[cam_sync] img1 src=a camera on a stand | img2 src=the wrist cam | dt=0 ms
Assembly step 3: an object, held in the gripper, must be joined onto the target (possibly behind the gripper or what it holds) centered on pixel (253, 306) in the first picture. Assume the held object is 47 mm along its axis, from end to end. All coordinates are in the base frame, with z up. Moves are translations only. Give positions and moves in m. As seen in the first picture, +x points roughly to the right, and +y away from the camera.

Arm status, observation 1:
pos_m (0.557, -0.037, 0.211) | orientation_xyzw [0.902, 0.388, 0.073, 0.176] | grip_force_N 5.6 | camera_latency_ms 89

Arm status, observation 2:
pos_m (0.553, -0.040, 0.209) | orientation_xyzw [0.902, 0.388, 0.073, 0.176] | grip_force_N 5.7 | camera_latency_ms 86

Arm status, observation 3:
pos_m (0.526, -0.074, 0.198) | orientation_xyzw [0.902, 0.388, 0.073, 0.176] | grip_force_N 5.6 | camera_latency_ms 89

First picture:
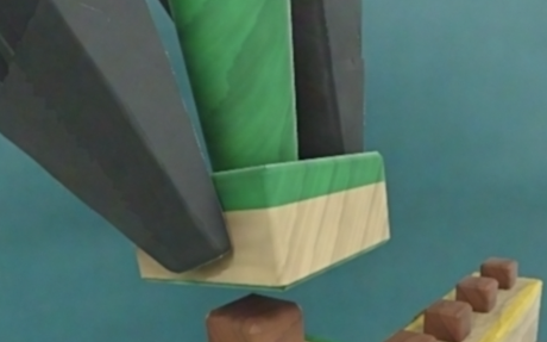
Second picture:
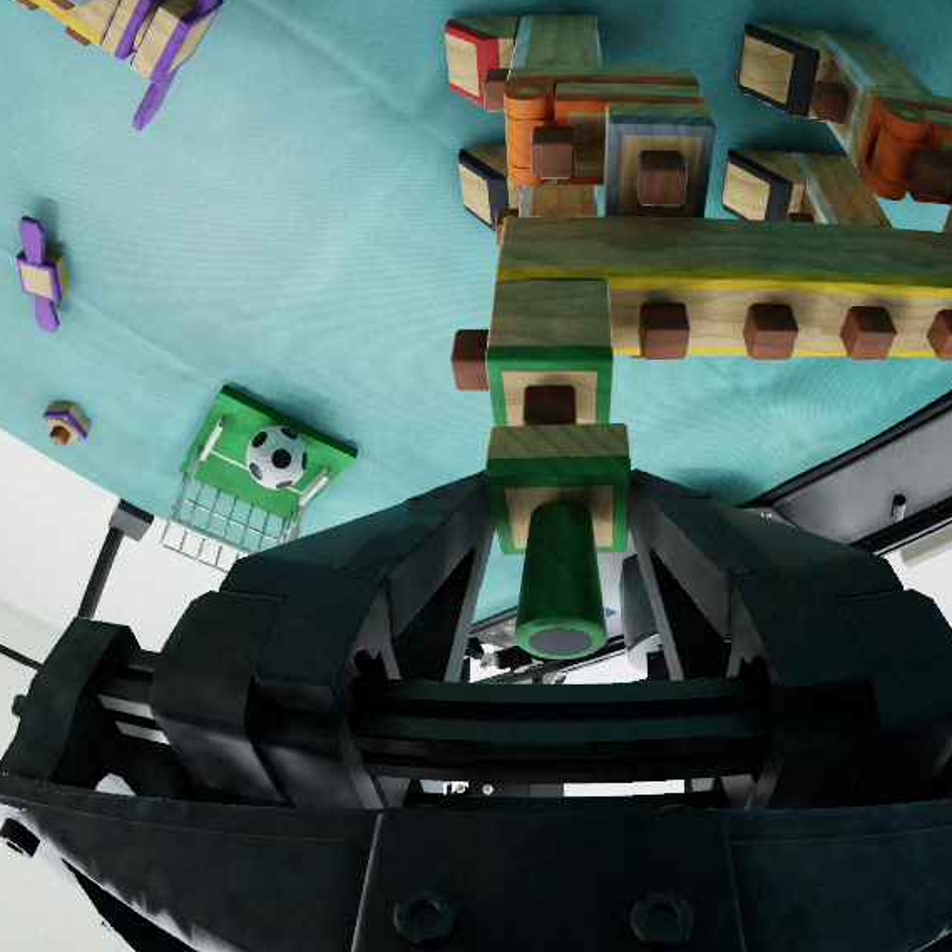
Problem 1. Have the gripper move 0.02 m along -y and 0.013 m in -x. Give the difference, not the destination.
(-0.013, -0.020, 0.000)
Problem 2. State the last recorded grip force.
5.6 N
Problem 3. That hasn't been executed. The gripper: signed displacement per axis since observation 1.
(-0.031, -0.037, -0.013)
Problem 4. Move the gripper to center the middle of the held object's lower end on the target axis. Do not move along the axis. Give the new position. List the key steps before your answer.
Now at (0.526, -0.074, 0.198)
Move by (-0.004, -0.001, 0.000)
x: 0.526 - 0.004 = 0.522
y: -0.074 - 0.001 = -0.075
z: 0.198 + 0.000 = 0.198
Answer: (0.522, -0.075, 0.198)
